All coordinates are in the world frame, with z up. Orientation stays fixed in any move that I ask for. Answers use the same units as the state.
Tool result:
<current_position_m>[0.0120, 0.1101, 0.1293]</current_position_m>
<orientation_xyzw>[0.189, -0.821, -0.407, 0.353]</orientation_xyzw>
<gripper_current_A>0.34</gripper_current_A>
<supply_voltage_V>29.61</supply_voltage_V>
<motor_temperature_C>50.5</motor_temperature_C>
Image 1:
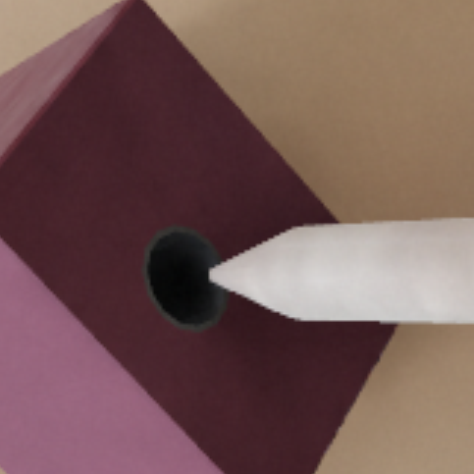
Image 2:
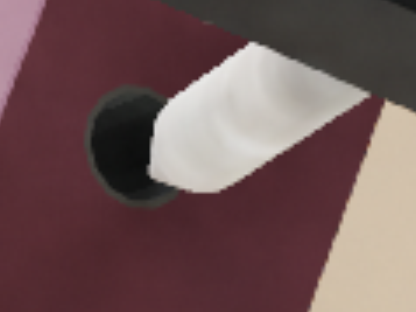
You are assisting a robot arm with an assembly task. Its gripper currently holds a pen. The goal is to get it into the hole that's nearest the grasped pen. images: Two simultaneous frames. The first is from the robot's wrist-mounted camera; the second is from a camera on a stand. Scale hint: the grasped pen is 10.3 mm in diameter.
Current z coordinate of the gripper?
0.1293
